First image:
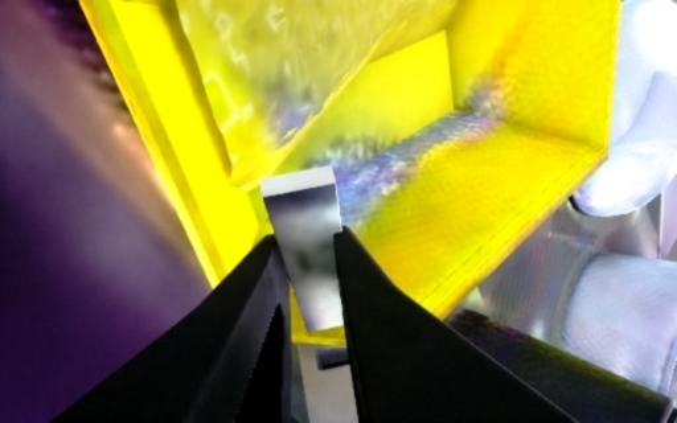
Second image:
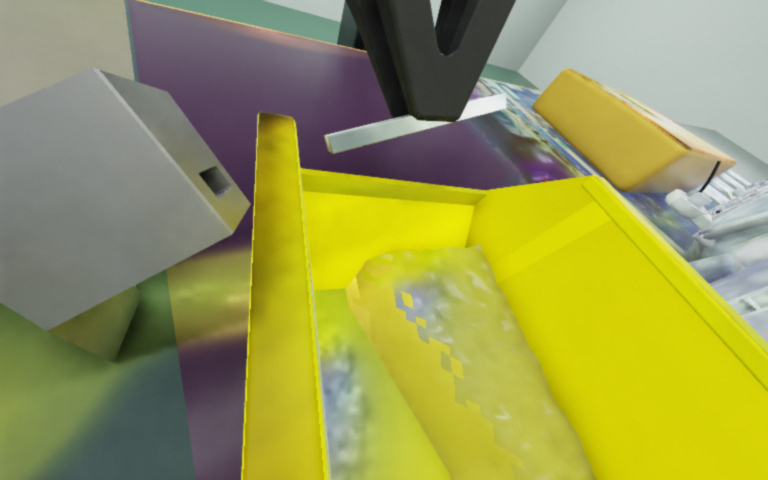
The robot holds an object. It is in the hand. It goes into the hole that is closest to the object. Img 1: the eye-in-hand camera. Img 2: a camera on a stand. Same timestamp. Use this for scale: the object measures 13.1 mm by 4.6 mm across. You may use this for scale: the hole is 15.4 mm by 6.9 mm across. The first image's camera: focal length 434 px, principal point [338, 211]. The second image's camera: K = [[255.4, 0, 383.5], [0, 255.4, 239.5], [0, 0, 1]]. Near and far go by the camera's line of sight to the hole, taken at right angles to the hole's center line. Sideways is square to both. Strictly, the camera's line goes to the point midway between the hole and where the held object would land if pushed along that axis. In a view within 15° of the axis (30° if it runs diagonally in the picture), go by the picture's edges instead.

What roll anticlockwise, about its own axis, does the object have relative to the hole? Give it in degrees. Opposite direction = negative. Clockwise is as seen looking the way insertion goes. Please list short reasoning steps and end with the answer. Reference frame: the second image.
Across its leading end, its midline runs from [325, 135] to [330, 152]
Matched to the hole, that would run from [325, 135] to [330, 152]
So it's rolled about 0°
So: 0
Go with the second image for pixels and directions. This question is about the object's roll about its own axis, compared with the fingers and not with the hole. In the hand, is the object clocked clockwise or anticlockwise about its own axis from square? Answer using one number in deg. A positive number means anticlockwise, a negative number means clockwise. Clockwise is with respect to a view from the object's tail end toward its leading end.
6
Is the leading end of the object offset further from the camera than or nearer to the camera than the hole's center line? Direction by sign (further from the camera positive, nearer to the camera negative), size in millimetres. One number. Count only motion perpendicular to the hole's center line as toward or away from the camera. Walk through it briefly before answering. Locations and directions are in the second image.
Leading end at [328, 144], hole at [217, 181]
Gap along the axis ≈ 30.5 mm
Pushed straight in, it lands at [228, 194]
Its miss has a component of 1.3 px further from the camera
Scale that way ≈ 1.18 px/mm
Offset = 1.3 / 1.18 = 1.1 mm
So: 1.1
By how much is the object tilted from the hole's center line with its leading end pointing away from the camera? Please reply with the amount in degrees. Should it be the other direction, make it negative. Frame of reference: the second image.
-1
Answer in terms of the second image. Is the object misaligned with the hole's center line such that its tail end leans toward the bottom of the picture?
Yes
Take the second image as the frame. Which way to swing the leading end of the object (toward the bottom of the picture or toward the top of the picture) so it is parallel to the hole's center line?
Down
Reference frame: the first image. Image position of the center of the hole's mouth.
[339, 355]
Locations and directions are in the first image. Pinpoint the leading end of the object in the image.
[328, 320]
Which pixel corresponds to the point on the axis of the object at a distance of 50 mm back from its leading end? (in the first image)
[302, 199]
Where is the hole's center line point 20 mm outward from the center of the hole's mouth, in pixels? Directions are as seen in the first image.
[336, 342]
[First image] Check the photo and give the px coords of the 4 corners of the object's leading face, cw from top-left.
[304, 317], [350, 307], [353, 322], [306, 332]
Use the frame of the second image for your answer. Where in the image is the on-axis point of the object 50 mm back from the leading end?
[479, 105]
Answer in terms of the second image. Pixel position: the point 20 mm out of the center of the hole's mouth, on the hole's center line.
[286, 146]
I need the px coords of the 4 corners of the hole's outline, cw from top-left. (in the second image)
[197, 173], [216, 165], [232, 187], [218, 199]
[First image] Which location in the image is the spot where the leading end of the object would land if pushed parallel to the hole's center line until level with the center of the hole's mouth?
[334, 343]
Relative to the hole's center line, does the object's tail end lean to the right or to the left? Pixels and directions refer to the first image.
Left
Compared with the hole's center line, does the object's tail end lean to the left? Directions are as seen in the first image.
Yes
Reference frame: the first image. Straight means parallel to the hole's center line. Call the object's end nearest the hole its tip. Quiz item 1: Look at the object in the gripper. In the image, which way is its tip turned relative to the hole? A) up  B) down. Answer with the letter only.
B
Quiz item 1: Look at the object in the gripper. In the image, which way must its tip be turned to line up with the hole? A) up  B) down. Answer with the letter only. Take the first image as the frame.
A
